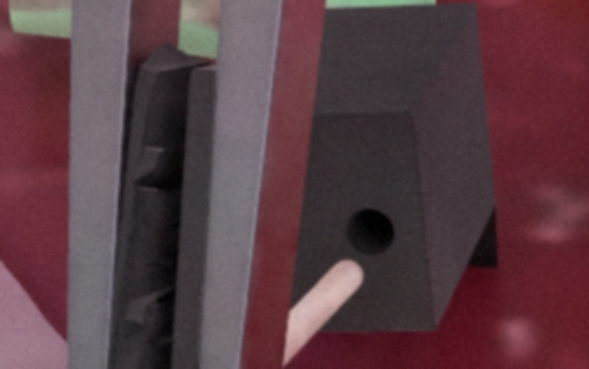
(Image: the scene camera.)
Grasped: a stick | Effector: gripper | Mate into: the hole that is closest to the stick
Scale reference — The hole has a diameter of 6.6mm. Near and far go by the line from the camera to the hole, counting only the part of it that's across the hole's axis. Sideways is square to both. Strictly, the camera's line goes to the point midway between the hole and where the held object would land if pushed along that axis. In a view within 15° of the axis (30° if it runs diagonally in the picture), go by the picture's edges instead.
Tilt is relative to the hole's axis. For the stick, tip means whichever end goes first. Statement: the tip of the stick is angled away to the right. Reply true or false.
true
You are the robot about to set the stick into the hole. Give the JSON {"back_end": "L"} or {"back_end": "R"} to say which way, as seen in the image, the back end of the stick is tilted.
{"back_end": "L"}
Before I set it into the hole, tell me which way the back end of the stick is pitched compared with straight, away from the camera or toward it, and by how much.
Toward the camera by 6°
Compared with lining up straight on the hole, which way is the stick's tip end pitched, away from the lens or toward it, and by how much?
Away from the lens, 6°
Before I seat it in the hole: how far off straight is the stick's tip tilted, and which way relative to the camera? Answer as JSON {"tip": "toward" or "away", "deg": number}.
{"tip": "away", "deg": 6}
